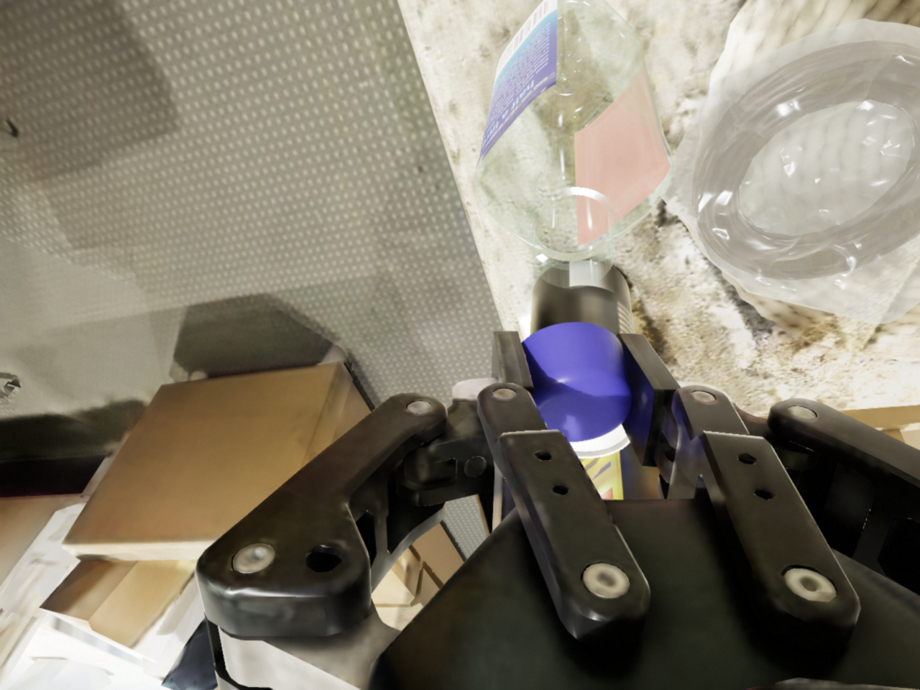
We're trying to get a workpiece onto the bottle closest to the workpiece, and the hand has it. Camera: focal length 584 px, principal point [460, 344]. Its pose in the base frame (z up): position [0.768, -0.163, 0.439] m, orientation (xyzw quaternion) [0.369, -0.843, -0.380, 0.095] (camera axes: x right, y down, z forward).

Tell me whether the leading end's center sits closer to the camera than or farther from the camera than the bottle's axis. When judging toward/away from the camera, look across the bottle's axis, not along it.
Farther
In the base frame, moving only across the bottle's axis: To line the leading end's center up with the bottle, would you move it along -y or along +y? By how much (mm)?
8.3 mm -y
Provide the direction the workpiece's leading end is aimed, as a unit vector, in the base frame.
[0.11, 0.06, -0.99]
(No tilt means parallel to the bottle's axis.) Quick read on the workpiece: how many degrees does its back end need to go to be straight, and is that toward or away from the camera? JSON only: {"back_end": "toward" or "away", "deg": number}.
{"back_end": "toward", "deg": 3}
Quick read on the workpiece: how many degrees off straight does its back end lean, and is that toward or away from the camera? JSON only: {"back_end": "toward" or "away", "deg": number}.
{"back_end": "away", "deg": 3}
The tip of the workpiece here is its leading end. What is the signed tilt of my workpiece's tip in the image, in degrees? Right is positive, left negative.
-6°
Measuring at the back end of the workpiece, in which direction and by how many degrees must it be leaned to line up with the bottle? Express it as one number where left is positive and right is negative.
+6°
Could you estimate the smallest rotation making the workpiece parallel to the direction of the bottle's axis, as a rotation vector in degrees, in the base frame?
[-3, 6, 0]
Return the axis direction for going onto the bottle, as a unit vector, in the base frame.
[0.00, 0.00, -1.00]
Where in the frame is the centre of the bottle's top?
[572, 257]
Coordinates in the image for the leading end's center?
[567, 359]
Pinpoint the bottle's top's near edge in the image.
[572, 222]
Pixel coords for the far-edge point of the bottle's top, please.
[573, 288]
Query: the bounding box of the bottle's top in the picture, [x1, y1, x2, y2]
[531, 222, 615, 288]
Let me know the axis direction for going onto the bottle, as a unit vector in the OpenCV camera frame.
[0.12, -0.71, 0.69]
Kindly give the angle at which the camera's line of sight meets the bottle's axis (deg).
37
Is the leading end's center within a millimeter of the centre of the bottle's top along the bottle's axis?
No
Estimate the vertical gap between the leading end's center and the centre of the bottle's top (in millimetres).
33.5
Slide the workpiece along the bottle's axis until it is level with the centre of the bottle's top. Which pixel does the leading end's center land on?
[566, 284]
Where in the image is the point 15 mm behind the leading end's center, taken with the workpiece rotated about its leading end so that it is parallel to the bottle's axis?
[567, 400]
